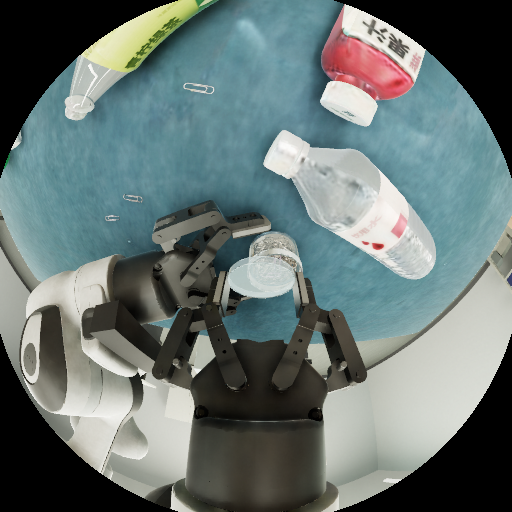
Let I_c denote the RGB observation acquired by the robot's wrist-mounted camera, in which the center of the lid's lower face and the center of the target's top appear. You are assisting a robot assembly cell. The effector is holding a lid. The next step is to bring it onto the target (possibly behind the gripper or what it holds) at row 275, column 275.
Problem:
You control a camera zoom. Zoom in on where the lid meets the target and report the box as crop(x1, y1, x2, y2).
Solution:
crop(220, 210, 360, 350)
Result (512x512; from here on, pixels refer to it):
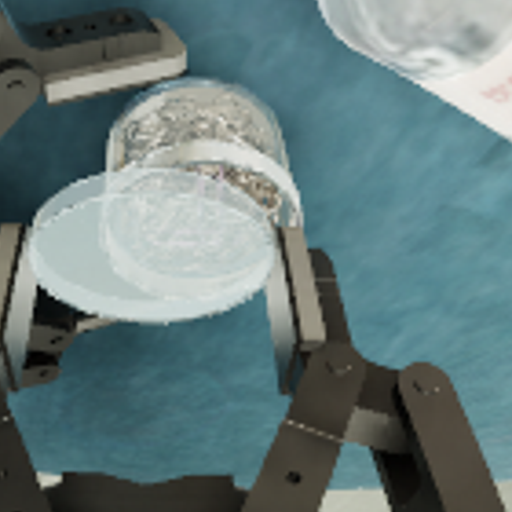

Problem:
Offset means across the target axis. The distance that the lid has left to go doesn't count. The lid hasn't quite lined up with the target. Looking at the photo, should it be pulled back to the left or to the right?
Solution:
It should be pulled back to the right.

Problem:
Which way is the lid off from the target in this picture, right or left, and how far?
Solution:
Left, 13.4 mm

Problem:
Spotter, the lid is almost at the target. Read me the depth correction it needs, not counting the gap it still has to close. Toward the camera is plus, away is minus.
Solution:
-12.0 mm

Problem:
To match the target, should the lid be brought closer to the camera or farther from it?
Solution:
Farther

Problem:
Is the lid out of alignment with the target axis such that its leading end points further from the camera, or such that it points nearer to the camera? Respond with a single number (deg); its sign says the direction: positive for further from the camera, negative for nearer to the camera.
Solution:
-10
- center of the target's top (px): [201, 239]
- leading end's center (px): [151, 244]
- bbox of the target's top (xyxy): [99, 160, 302, 302]
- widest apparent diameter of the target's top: 204 px
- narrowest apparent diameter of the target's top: 142 px
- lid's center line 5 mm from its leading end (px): [151, 261]
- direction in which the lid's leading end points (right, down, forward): [0.03, -0.77, 0.64]
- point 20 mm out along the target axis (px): [205, 294]
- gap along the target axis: 12.6 mm
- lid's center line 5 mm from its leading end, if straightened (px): [151, 259]
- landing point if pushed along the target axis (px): [151, 210]
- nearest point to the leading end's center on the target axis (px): [203, 273]
